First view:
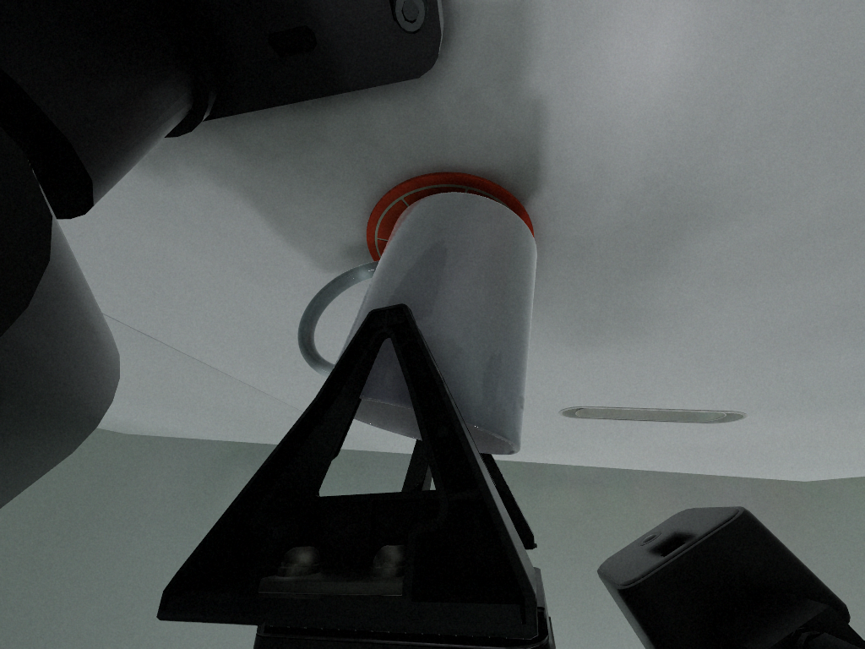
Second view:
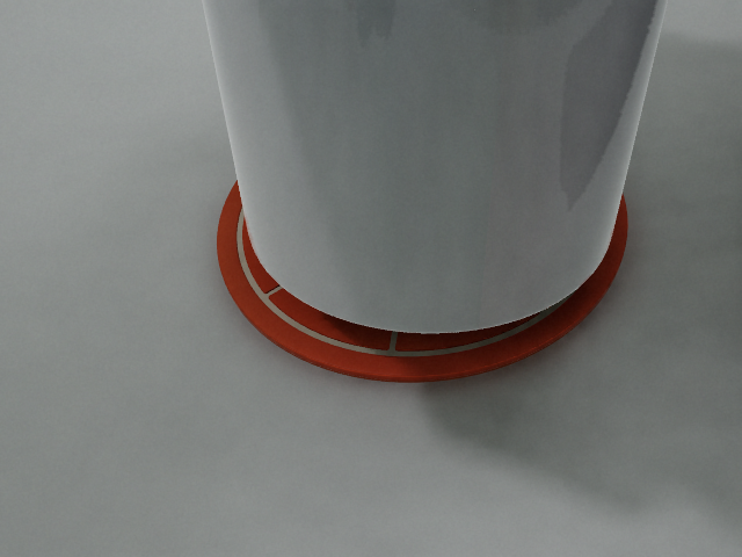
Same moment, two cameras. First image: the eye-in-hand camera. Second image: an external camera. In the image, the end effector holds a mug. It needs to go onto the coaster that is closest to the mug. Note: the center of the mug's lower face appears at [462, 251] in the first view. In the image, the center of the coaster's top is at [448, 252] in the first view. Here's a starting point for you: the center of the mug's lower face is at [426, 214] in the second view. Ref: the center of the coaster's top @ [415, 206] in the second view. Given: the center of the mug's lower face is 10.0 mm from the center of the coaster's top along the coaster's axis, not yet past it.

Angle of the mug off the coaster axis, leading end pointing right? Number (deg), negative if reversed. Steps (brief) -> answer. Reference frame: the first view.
Leading end at [462, 251]
50 mm back along its center line: [443, 329]
If it were straight, that would be at [458, 329]
The difference has a component of 15.7 px left
At about 2.11 px/mm, that's 15.7 / 2.11 = 7.4 mm
Its tail end leans asin(7.4 / 50) = 9° that way, so its leading end points right
Answer: 9
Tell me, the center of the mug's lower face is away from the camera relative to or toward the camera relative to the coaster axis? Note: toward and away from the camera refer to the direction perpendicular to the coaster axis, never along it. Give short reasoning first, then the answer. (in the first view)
The first view: leading end at [462, 251], coaster at [448, 252]
The second view: leading end at [426, 214], coaster at [415, 206]
Let g be the gap along the axis, d the offset away from the first view's camera, and s the offset to the right in the first view
s ≈ 8.3 mm
In the first view it looks -1.0 mm out along the axis: 0.71 g + 0.7 d - 0.02 s = -1.0
In the second view it looks 2.3 mm across the axis (right is positive): -0.71 d - 0.7 s = 2.3
Solving: g = 10.1 mm, d = -11.4 mm
Answer: Toward
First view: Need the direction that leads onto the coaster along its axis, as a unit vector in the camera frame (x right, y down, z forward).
[0.09, -0.86, 0.51]
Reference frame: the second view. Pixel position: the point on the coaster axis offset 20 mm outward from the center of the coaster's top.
[410, 140]
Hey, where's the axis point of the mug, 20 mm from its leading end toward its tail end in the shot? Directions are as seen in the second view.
[427, 134]
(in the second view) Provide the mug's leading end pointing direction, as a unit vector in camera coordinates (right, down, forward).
[0.04, 0.76, 0.64]
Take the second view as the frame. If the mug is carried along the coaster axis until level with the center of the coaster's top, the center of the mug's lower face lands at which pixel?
[428, 246]
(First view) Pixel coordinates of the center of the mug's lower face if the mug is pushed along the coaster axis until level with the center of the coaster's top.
[463, 238]
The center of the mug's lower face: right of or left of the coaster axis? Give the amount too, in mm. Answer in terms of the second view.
Right, 2.4 mm
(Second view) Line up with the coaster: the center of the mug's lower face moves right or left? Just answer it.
Left
